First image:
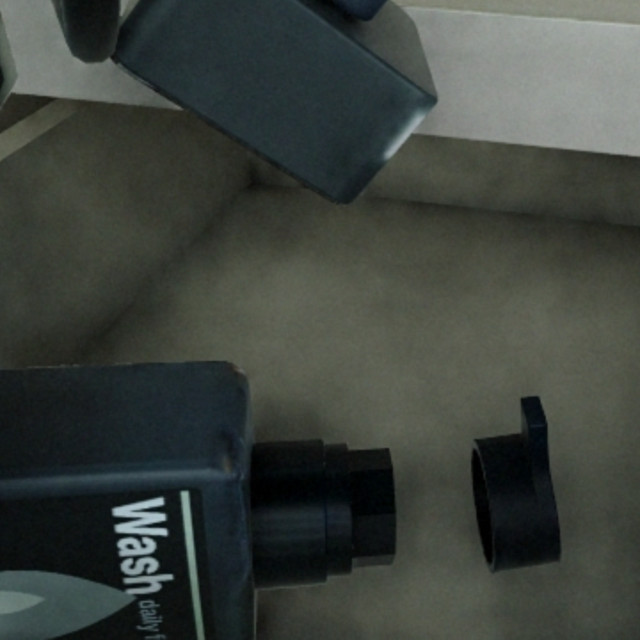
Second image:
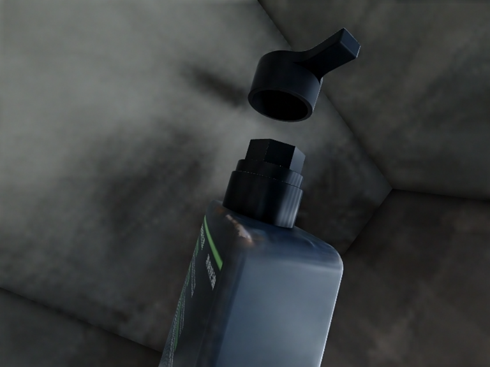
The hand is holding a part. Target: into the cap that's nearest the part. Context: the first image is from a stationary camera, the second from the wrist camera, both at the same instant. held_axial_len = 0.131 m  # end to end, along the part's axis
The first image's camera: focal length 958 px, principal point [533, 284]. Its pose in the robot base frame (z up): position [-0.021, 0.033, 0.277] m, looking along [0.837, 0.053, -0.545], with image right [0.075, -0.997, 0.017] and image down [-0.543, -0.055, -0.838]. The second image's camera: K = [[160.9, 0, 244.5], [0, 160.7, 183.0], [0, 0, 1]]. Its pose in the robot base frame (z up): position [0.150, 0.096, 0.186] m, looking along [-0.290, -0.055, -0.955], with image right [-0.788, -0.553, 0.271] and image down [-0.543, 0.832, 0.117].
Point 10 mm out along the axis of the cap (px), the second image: [272, 128]

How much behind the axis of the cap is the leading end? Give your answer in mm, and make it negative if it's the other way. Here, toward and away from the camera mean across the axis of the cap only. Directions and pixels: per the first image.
-6.0

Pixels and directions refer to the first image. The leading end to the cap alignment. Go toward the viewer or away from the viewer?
Away
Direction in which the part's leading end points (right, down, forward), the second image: [0.28, -0.96, 0.06]
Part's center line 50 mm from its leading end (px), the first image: [149, 523]
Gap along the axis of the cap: 20.7 mm

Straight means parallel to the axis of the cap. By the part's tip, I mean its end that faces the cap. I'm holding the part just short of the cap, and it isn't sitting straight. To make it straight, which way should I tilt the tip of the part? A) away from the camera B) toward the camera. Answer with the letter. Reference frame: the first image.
B

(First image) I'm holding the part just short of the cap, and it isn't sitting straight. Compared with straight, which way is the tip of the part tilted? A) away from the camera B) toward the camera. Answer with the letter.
A
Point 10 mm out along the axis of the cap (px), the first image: [438, 512]
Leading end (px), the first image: [390, 505]

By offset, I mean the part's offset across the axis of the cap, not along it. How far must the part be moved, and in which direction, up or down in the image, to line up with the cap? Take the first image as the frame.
3.1 mm down
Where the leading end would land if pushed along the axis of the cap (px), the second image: [289, 104]
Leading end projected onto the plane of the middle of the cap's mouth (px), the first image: [483, 491]
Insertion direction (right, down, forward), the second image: [0.29, -0.96, -0.03]
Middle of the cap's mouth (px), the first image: [482, 505]
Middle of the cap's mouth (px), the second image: [278, 107]

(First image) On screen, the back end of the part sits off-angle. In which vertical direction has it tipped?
Up

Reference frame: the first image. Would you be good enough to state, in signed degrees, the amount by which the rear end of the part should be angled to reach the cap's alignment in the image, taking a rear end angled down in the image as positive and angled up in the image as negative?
+4°
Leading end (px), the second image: [275, 150]
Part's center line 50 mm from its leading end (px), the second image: [243, 264]

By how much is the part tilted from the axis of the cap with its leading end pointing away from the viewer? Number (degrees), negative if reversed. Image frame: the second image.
5

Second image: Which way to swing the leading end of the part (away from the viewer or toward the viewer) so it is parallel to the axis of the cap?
Toward

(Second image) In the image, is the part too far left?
No

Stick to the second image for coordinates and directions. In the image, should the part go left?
Yes
